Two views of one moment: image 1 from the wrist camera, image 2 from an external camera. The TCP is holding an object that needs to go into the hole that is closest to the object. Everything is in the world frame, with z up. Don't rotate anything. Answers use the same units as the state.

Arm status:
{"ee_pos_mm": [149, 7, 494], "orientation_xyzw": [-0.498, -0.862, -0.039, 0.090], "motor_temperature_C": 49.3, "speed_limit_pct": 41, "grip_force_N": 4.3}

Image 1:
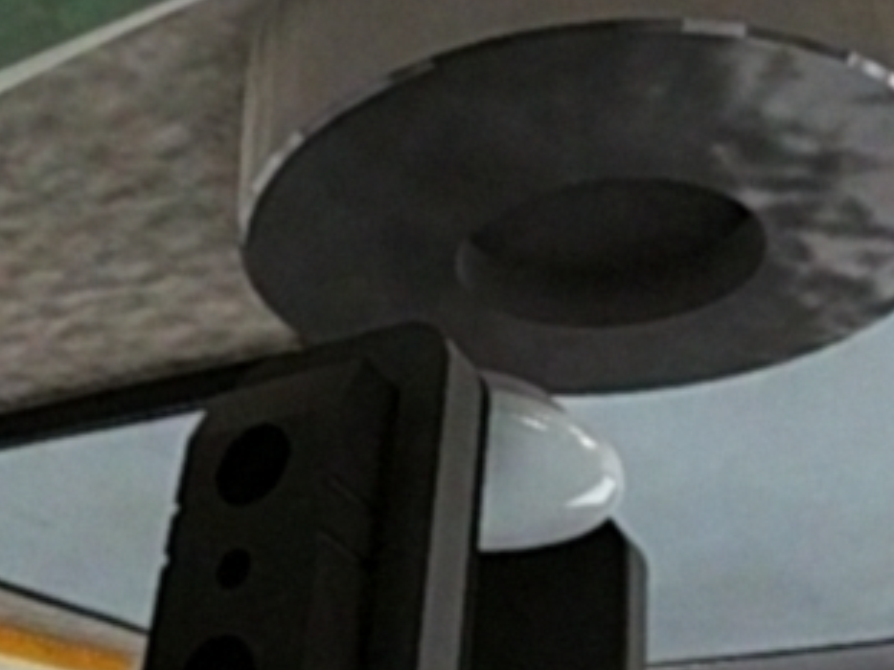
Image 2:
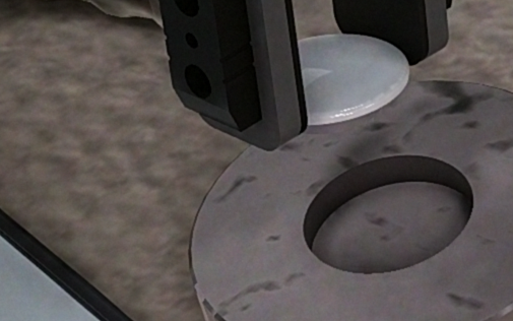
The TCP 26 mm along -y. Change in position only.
[0, -26, 0]

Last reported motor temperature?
49.3 C
